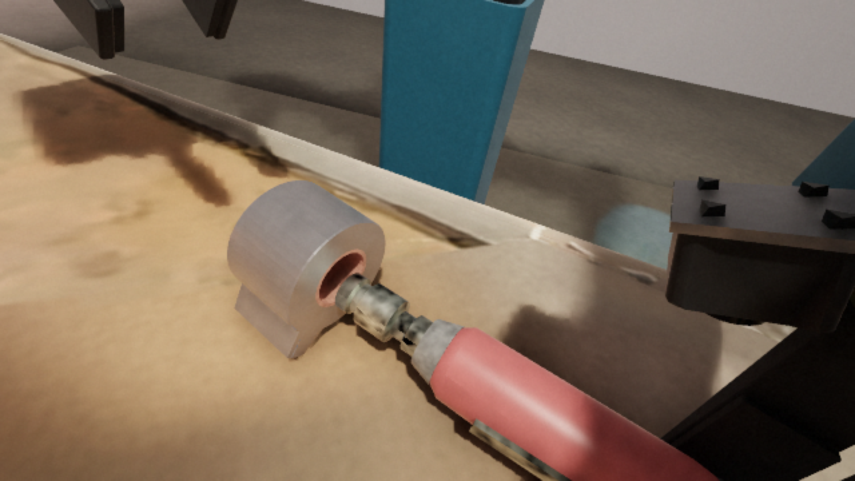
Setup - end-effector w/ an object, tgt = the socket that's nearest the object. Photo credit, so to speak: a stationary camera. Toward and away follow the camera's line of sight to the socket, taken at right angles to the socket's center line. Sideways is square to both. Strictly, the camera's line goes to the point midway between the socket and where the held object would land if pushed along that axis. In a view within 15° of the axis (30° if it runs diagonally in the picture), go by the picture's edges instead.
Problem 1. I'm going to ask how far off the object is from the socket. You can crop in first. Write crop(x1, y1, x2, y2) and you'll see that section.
crop(300, 260, 490, 450)
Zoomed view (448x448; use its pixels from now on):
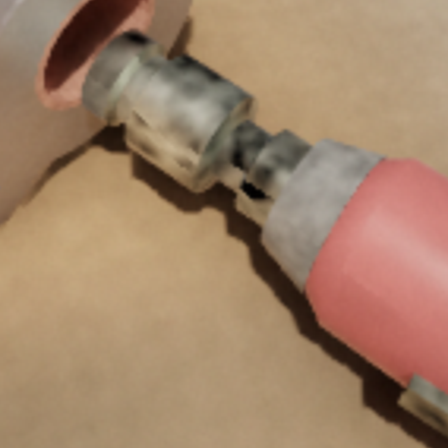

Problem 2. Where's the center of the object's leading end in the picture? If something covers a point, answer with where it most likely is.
(108, 66)

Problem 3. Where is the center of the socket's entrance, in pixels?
(99, 42)

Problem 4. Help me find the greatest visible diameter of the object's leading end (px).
94

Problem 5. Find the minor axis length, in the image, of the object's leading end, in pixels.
40

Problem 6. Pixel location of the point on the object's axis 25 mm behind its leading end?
(231, 147)

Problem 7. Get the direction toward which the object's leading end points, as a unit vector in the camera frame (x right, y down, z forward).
[-0.83, -0.46, 0.32]

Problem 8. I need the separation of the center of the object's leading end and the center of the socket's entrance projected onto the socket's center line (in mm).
1.8

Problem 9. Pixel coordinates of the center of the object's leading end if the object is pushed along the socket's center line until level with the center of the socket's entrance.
(100, 60)

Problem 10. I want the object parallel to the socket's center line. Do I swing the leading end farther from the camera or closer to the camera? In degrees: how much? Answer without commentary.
1.7 degrees farther

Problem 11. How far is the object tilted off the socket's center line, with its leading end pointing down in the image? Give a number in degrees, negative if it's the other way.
3.4

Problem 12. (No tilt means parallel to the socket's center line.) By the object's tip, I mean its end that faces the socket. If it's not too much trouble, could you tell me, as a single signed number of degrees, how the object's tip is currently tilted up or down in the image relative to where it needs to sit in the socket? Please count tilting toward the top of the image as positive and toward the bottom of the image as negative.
-3.4°

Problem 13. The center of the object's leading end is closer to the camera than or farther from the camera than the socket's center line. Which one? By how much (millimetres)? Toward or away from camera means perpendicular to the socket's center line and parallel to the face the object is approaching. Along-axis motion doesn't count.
4.3 mm farther
